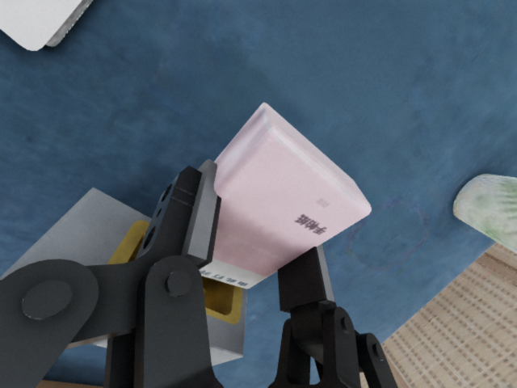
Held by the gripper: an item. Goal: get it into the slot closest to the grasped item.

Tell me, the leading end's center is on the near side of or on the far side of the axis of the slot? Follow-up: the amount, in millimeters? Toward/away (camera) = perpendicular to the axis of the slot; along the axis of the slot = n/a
far side, 8 mm

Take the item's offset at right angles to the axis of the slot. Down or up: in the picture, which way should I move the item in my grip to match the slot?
down

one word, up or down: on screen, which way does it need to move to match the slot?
down

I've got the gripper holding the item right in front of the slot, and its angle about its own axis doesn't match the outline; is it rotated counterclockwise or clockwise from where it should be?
It's rotated 7° counterclockwise from where it should be.

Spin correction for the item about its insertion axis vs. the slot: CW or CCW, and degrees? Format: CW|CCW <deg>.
CW 7

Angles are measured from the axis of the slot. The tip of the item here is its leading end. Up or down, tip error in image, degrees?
Down 4°

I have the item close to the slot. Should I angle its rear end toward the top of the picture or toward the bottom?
Bottom

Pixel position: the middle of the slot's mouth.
(189, 273)

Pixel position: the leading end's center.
(206, 259)

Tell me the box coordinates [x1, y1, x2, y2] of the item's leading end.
[150, 224, 247, 290]

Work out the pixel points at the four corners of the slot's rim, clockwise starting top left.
(147, 227), (235, 273), (230, 317), (120, 273)

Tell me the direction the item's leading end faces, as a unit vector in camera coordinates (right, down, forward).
[-0.65, 0.61, 0.46]

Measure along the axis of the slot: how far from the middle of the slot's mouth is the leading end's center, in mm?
6 mm
